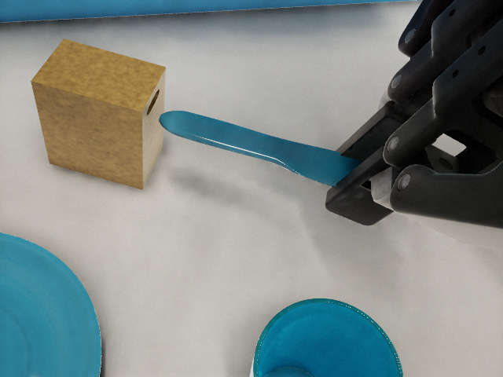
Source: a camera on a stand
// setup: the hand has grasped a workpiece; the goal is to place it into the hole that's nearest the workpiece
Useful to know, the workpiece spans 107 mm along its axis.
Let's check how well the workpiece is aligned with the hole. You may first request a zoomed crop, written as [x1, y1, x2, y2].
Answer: [120, 50, 270, 200]
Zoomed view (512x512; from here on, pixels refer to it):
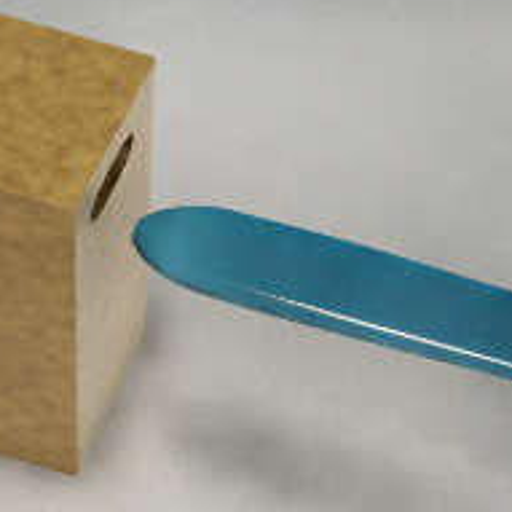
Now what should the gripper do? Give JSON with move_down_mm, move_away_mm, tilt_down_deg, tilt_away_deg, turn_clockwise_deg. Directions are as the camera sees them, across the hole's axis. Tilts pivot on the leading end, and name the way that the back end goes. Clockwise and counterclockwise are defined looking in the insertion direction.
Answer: {"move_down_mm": -4.9, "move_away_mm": -2.2, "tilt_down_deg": 0, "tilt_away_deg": 1, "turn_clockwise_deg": 0}
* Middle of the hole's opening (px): [112, 176]
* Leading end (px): [136, 229]
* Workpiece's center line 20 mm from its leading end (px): [307, 276]
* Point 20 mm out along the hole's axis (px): [286, 225]
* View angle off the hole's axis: 77 deg
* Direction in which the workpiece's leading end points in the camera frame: [-0.96, -0.27, 0.04]
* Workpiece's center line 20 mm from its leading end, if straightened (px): [308, 277]
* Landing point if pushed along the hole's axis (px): [106, 220]
